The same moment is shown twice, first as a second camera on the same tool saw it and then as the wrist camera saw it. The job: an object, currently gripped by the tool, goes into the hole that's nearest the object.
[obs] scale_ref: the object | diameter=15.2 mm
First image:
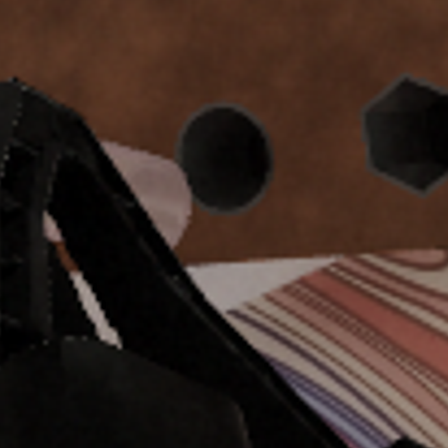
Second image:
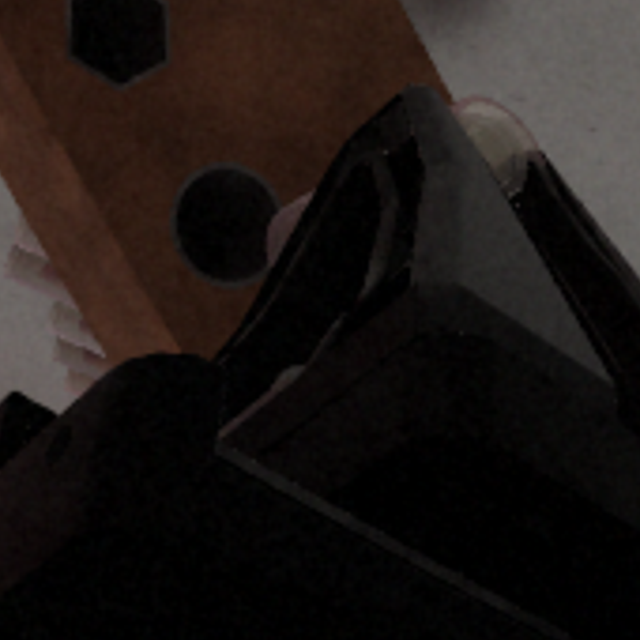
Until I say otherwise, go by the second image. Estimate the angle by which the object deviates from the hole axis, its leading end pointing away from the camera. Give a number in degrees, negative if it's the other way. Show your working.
Leading end at (313, 257)
30 mm back along its center line: (461, 175)
If it were straight, that would be at (433, 226)
The difference has a component of 46.4 px further from the camera
At about 7.11 px/mm, that's 46.4 / 7.11 = 6.5 mm
Its back end leans asin(6.5 / 30) = 13° that way, so its leading end points nearer to the camera
Answer: -13

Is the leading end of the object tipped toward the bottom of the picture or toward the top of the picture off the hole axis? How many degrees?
Down, 9 deg

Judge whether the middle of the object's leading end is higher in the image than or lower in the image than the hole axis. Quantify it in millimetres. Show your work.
Leading end at (313, 257), hole at (229, 224)
Gap along the axis ≈ 31.0 mm
Pushed straight in, it lands at (216, 282)
Its miss has a component of 52.0 px toward the bottom of the picture
Scale that way ≈ 6.7 px/mm
Offset = 52.0 / 6.7 = 7.8 mm
Answer: Lower, 7.8 mm

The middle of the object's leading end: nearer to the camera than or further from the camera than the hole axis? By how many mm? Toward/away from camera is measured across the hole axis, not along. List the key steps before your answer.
The second image: leading end at (313, 257), hole at (229, 224)
The first image: leading end at (150, 208), hole at (222, 158)
Let g be the gap along the axis, d the offset away from the second image's camera, and s the offset downward in the second image
s ≈ 7.8 mm
In the second image it looks 9.2 mm out along the axis: 0.44 g + 0.9 d - 0.03 s = 9.2
In the first image it looks 11.0 mm out along the axis: 0.53 g - 0.19 d - 0.82 s = 11.0
Solving: g = 31.1 mm, d = -4.7 mm
Answer: Nearer, 4.7 mm
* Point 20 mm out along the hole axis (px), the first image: (153, 164)
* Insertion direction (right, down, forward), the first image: [0.66, 0.02, 0.75]
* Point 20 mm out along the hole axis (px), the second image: (289, 205)
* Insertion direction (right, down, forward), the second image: [-0.54, 0.10, 0.84]
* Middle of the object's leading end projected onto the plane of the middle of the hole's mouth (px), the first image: (261, 194)
